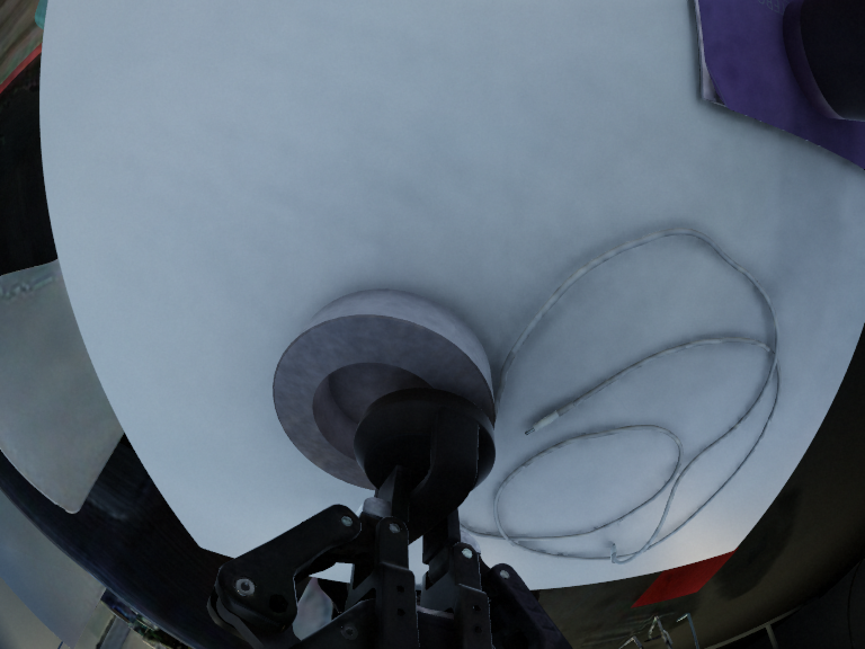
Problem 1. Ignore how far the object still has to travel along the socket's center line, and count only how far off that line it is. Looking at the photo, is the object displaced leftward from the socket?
No
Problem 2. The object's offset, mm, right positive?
27.9 mm
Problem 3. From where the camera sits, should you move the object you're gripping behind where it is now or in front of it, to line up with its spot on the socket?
In front
